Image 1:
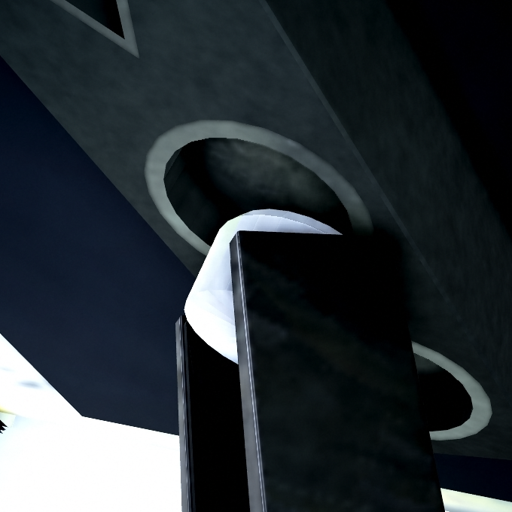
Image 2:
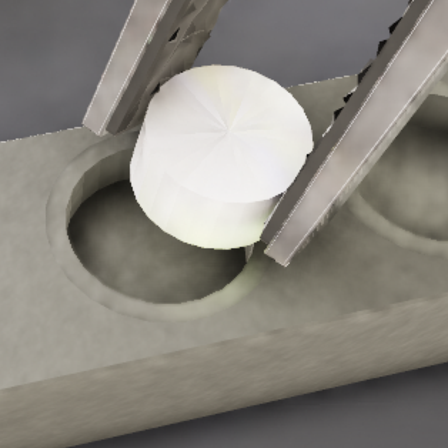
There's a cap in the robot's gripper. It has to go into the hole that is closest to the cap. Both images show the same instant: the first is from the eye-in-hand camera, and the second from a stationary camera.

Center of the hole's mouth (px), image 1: (255,212)
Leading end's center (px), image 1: (301,258)
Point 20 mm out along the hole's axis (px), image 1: (208,309)
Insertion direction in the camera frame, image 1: [0.35, -0.73, 0.58]
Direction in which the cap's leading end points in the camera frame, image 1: [0.37, -0.76, 0.53]
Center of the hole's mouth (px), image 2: (160,221)
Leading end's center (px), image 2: (209,185)
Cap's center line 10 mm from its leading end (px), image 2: (220,153)
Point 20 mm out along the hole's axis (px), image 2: (174,153)
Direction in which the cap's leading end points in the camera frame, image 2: [-0.05, 0.51, 0.86]
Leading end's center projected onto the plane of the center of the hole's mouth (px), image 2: (207,191)
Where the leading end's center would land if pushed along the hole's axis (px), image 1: (305,249)
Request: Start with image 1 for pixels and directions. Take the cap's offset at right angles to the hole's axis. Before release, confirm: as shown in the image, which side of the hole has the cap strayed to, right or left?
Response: Right
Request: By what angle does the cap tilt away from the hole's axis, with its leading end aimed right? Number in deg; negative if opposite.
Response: 0
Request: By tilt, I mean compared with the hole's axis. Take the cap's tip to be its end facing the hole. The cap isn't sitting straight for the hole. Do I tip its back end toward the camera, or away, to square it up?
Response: Toward
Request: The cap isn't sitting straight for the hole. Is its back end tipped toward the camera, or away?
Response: Away
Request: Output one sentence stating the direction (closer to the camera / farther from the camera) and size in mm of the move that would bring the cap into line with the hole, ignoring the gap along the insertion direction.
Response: Move it 4 mm closer to the camera.
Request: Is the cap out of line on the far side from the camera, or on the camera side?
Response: On the far side from the camera, 4 mm.
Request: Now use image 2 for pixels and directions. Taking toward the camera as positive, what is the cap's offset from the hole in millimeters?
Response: -8 mm
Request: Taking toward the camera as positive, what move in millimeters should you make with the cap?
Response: 8 mm
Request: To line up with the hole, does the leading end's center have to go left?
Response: Yes
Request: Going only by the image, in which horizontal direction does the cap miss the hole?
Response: Rightward
